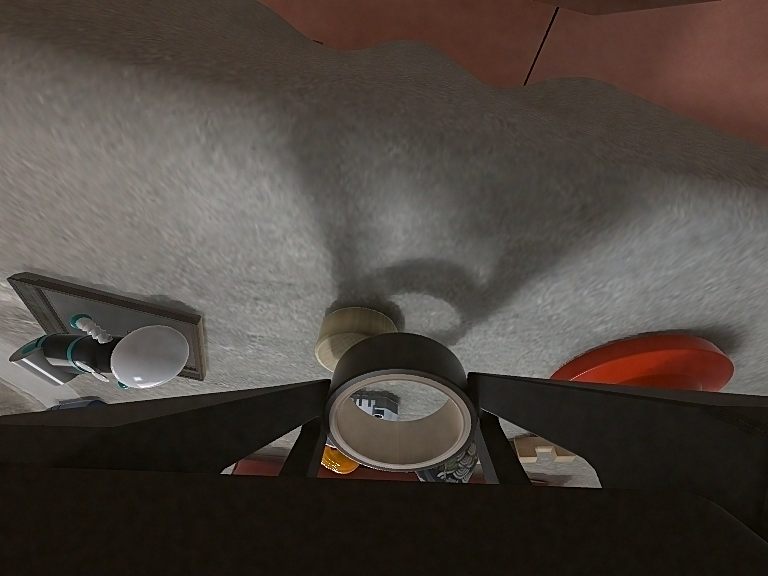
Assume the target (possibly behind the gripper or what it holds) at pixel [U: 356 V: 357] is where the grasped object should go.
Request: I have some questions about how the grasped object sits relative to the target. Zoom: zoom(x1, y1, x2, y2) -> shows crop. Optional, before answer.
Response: zoom(220, 220, 510, 510)
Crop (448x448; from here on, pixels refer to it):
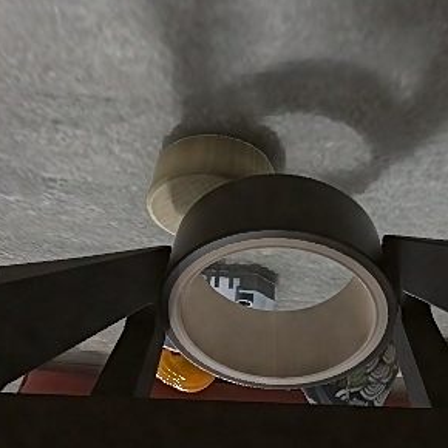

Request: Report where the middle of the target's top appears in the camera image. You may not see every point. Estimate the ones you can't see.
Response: (210, 212)

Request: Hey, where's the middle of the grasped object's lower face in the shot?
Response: (276, 255)

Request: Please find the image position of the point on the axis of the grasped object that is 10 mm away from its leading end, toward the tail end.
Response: (276, 290)

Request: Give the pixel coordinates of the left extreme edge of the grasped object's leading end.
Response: (175, 247)

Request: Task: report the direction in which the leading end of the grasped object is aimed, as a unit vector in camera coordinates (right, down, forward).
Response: [0.05, -0.45, 0.89]

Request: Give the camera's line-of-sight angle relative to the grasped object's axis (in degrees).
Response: 46

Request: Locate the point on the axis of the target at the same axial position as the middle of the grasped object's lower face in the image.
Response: (206, 244)

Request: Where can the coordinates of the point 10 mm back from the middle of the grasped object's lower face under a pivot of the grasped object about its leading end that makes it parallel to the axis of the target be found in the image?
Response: (276, 297)

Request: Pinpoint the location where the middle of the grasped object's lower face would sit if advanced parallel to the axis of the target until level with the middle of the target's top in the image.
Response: (276, 224)

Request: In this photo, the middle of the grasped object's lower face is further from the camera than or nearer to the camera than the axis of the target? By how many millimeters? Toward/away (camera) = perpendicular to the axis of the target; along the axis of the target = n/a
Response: 4 mm further

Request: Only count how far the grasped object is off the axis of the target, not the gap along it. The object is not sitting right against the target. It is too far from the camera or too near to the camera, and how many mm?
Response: Too far from the camera, by 4 mm.

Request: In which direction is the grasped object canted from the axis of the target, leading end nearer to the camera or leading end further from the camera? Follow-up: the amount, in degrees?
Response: 15 degrees further

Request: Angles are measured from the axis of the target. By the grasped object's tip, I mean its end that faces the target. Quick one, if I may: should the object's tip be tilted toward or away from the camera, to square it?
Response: Toward

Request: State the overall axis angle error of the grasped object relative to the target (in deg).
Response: 15
